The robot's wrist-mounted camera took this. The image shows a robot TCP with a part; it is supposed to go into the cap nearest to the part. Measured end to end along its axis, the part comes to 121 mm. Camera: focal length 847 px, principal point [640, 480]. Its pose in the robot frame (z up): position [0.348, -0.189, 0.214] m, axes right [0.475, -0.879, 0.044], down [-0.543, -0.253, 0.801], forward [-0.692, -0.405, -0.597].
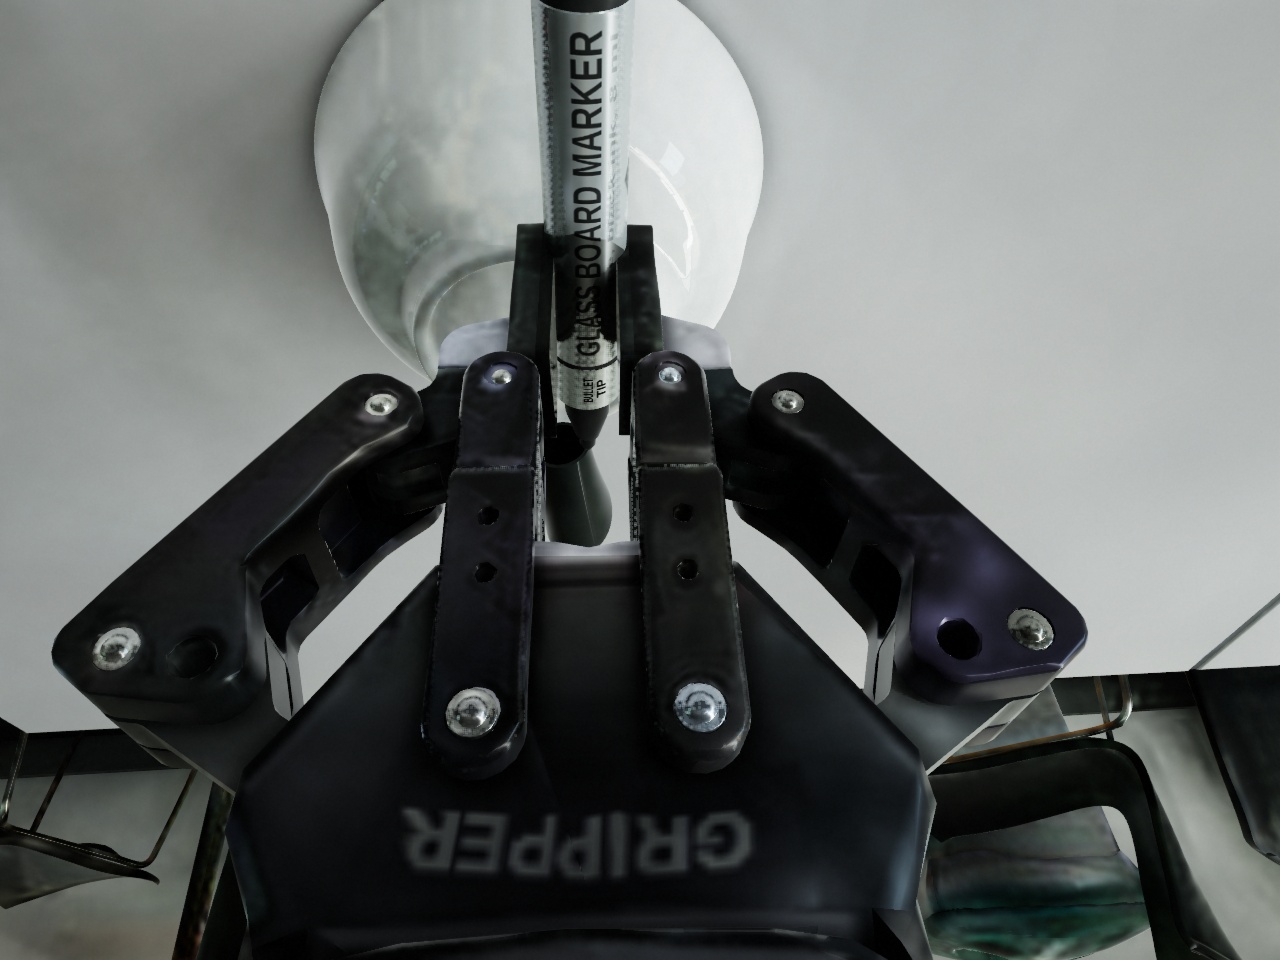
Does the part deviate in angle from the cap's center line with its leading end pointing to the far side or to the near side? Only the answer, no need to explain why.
Far side
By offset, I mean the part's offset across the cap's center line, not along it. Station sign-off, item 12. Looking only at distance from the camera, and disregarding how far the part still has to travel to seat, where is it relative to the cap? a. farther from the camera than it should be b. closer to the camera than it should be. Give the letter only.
b
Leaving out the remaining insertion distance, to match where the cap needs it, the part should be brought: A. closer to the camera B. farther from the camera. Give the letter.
B
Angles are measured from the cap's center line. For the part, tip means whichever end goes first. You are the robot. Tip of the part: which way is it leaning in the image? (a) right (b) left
b
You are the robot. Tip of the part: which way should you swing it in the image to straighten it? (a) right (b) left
a
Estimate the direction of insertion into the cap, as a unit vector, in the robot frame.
[-0.85, -0.53, 0.01]
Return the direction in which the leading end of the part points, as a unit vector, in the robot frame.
[-0.90, -0.44, -0.02]
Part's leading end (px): [587, 448]
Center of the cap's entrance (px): [560, 444]
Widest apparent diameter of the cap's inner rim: 52 px
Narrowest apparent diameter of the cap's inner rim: 39 px
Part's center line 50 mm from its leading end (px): [586, 295]
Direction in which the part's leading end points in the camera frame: [-0.04, 0.58, 0.81]
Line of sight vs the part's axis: 38 degrees
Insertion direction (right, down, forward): [0.06, 0.61, 0.79]
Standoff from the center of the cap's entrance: 7.0 mm
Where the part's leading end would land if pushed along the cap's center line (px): [591, 466]
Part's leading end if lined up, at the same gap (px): [556, 426]
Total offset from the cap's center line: 11.3 mm
